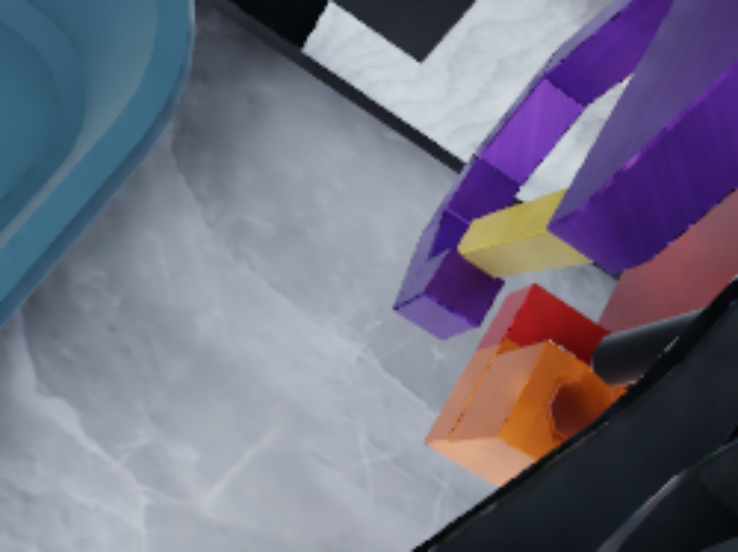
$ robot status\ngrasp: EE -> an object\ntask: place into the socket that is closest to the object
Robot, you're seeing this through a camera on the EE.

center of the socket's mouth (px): (581, 409)
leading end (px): (601, 364)
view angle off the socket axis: 24 deg
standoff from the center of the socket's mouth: 0.0101 m
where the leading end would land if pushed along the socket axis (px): (573, 371)
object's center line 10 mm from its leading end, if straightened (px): (631, 356)
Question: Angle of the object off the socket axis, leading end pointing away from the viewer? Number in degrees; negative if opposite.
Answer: -4
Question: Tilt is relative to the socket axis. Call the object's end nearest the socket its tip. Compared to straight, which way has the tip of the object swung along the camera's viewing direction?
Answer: Toward the camera
